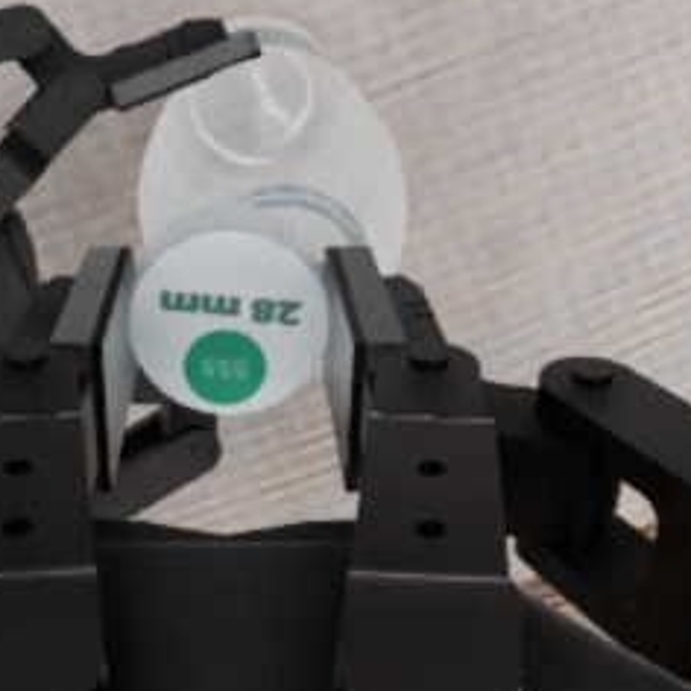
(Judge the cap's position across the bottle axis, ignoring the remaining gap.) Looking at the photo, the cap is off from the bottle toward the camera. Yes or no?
Yes
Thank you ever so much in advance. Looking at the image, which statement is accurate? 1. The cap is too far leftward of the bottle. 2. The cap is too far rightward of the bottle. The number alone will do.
1
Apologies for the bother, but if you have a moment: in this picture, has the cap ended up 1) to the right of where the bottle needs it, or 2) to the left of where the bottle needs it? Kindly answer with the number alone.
2
